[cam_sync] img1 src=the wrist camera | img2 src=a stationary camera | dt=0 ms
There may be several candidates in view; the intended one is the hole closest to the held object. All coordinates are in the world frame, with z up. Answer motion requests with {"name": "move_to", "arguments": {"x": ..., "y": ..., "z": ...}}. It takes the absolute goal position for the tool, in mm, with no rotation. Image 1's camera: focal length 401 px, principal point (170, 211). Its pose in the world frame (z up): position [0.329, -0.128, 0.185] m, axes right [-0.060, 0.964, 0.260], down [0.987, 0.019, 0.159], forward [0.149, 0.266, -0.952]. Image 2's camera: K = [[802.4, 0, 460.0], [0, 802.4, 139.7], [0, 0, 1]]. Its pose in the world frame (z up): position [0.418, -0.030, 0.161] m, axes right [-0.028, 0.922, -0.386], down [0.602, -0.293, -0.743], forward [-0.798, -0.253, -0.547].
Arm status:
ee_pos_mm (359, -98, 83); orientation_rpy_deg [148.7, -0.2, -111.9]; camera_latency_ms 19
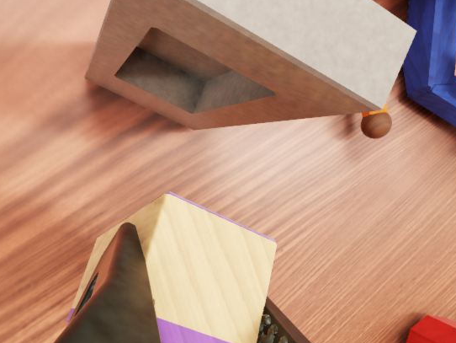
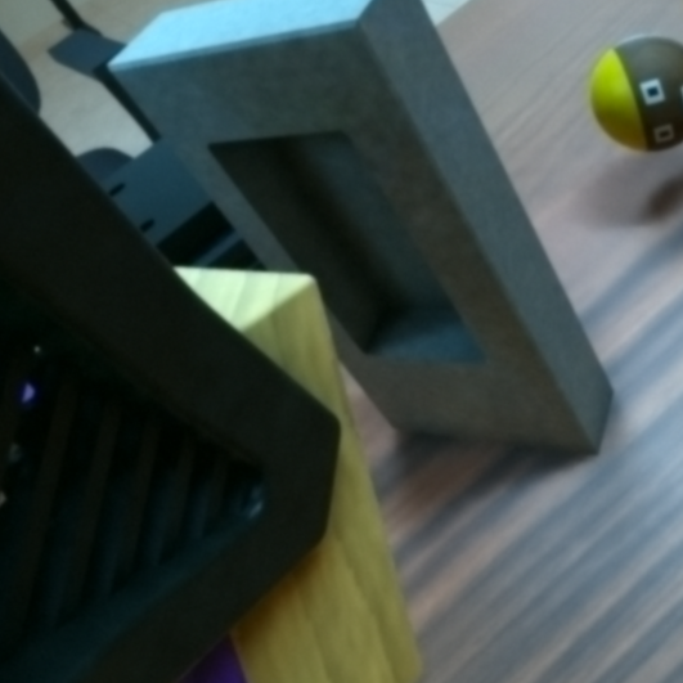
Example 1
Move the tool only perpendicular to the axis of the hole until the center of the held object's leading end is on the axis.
{"name": "move_to", "arguments": {"x": 354, "y": -112, "z": 78}}
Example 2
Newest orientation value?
[148.7, -0.2, -111.9]
